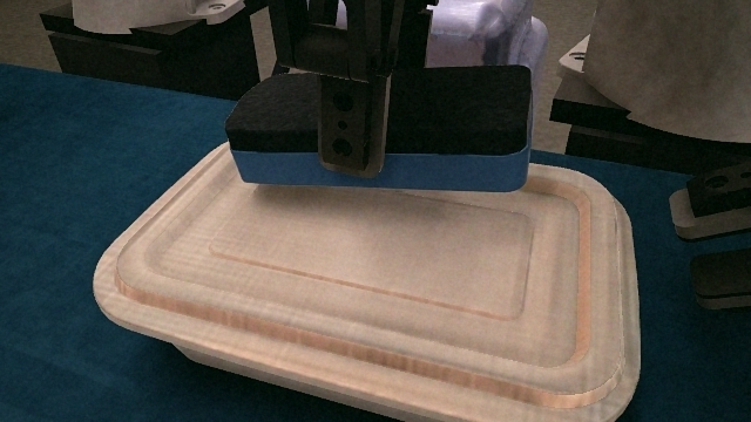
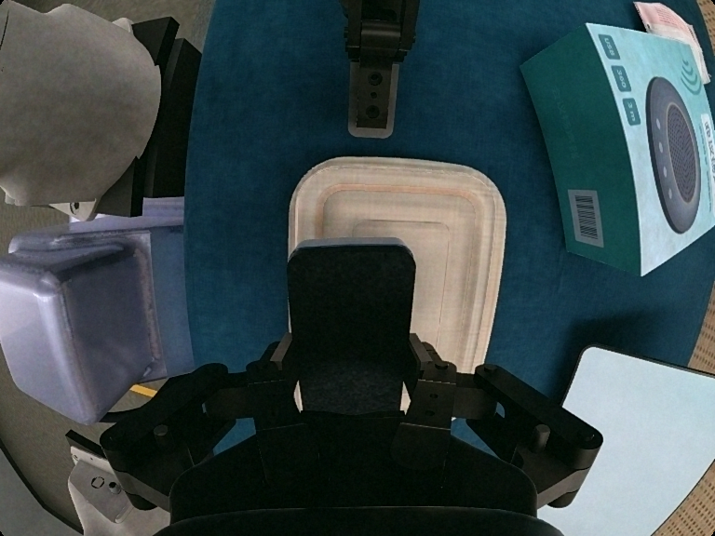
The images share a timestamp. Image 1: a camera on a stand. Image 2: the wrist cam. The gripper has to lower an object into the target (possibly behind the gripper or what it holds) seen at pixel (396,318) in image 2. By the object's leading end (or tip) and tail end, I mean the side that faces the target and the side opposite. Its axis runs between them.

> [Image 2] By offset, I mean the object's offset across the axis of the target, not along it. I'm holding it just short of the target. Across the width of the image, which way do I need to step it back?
To the right.
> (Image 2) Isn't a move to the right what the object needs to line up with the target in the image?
Yes
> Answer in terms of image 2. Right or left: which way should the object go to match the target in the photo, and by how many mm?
Right, 27.6 mm
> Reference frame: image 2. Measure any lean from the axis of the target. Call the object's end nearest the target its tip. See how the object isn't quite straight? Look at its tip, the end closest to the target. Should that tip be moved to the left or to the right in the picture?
Left
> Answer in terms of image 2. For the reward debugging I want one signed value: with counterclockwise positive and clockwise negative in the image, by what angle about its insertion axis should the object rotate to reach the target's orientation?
-2°
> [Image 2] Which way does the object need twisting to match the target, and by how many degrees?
Clockwise, 2°
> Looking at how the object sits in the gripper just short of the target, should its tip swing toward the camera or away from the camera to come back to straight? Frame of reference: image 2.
Its tip should swing 7° away from the camera.
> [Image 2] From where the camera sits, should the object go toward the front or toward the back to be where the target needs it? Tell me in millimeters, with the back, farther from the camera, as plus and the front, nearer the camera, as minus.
-0.8 mm
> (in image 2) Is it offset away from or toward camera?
Away
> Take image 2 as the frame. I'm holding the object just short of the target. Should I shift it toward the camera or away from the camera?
I should shift it toward the camera.
